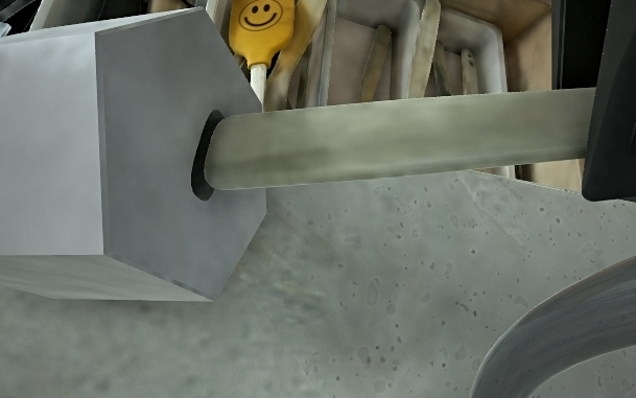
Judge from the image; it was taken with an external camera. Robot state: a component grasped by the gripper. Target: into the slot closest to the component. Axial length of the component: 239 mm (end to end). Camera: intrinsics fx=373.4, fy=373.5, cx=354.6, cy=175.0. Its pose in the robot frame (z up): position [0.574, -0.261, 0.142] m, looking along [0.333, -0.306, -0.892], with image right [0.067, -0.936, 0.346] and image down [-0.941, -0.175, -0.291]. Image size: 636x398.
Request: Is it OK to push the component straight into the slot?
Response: Yes. It's lined up and straight, so guide it straight in.

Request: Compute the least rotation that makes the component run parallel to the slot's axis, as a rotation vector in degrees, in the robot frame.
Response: [0, -1, -1]

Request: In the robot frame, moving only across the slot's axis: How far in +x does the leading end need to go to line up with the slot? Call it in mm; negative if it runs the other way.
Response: 0
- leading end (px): [213, 152]
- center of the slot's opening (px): [211, 153]
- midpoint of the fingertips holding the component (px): [601, 163]
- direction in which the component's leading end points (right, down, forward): [-0.98, 0.07, 0.18]
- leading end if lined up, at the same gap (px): [212, 153]
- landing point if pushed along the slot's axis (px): [212, 152]
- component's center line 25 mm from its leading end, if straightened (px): [325, 145]
